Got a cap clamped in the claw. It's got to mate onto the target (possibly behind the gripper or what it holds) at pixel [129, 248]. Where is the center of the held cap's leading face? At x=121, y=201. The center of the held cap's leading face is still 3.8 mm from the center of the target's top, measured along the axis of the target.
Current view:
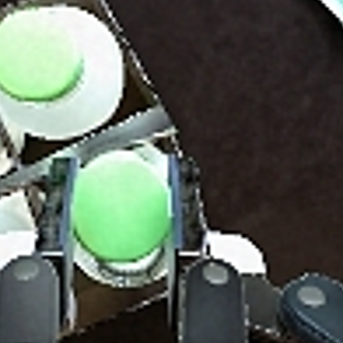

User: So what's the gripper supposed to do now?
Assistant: Move the cap 2 mm right and 12 mm down in the image. Then push it straight on.
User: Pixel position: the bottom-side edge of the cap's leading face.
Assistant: x=120, y=252
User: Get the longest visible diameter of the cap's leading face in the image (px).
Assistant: 102 px
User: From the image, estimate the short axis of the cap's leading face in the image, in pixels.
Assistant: 97 px
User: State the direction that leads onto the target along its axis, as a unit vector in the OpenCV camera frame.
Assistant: [-0.03, 0.18, 0.98]
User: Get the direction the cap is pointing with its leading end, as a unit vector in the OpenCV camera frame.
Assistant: [-0.03, 0.20, 0.98]
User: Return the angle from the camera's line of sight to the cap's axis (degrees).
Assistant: 5.5°
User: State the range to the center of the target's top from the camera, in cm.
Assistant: 19.9 cm
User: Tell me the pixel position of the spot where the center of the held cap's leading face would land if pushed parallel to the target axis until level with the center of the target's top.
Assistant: x=121, y=199
